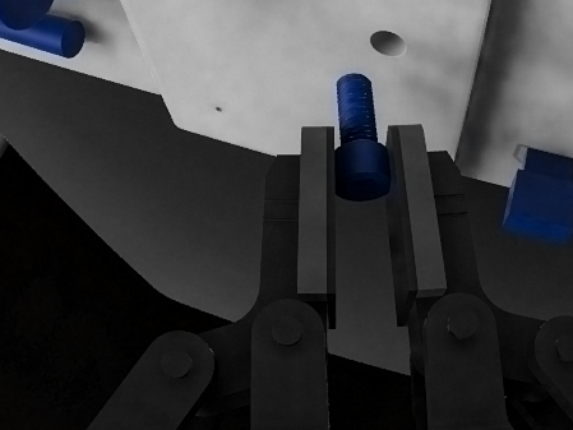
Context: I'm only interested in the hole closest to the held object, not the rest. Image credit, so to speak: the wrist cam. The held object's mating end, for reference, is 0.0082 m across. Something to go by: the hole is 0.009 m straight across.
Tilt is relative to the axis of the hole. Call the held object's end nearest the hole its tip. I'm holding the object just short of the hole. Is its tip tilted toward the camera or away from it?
Away from the camera.

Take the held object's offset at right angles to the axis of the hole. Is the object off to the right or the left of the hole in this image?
The left

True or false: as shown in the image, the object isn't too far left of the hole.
False

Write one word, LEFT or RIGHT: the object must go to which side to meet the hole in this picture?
RIGHT

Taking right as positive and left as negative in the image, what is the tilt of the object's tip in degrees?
-21°

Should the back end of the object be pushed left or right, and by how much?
Left, 21°
